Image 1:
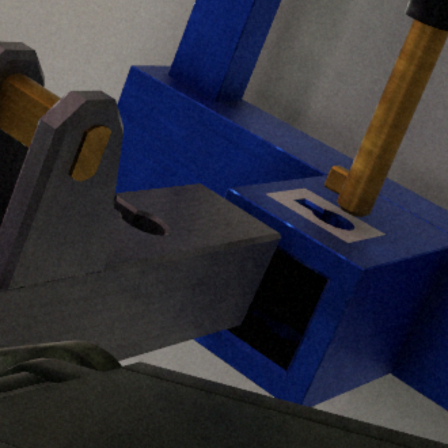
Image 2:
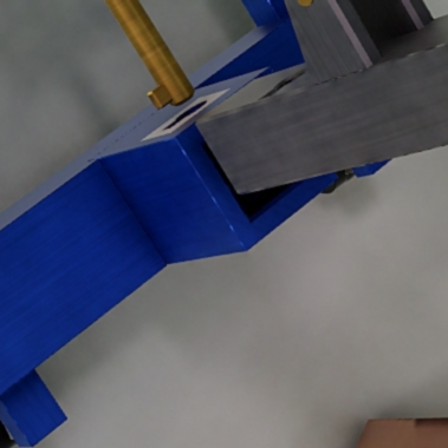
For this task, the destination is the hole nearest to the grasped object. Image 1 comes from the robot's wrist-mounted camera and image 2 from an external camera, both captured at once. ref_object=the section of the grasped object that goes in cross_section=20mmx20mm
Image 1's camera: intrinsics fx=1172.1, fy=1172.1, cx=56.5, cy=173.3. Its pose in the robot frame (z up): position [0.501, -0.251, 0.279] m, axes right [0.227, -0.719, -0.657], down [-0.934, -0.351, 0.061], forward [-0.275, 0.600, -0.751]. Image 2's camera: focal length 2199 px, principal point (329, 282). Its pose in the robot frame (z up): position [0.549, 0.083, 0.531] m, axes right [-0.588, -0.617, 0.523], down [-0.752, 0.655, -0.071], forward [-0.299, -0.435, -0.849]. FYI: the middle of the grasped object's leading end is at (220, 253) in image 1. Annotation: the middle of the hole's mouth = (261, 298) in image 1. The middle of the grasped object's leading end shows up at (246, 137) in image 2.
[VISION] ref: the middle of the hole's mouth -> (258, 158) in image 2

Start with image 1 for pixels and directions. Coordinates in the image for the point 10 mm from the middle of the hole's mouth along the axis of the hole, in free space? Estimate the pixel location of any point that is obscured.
(233, 306)
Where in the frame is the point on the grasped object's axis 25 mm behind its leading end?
(141, 269)
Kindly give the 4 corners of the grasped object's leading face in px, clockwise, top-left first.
(199, 181), (284, 234), (241, 327), (161, 271)
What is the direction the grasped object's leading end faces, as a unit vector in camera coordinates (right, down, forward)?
[0.64, -0.06, 0.76]
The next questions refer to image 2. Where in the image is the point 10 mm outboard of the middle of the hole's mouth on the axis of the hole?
(280, 153)
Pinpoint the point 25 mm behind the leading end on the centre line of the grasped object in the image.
(302, 121)
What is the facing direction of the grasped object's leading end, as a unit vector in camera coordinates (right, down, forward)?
[-0.53, 0.09, 0.85]
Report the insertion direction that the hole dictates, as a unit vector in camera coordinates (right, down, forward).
[-0.52, 0.07, 0.85]
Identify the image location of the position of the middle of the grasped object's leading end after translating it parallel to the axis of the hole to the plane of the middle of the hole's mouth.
(222, 143)
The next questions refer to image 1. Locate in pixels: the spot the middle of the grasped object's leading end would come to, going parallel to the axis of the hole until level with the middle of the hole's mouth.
(252, 247)
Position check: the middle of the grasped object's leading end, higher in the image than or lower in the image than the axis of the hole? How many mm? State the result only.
higher, 10.1 mm
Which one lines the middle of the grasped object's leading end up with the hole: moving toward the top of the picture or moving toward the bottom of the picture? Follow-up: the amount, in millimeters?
down, 10.1 mm
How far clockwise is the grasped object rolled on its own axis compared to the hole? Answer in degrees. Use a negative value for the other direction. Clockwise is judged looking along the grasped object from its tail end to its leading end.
+1
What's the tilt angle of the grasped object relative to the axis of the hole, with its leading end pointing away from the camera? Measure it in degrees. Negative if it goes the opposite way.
+1
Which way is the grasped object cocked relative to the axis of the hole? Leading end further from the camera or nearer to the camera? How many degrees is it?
further, 1°
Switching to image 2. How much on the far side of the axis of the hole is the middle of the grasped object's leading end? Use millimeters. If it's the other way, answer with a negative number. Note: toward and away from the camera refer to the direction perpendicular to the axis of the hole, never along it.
-8.5
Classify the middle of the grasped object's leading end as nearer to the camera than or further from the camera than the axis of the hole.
nearer
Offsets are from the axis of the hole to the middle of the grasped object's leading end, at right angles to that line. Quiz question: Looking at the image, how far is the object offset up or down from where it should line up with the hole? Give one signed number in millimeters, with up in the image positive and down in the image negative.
+5.4 mm
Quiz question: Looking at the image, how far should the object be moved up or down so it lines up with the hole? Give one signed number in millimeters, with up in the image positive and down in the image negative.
-5.4 mm
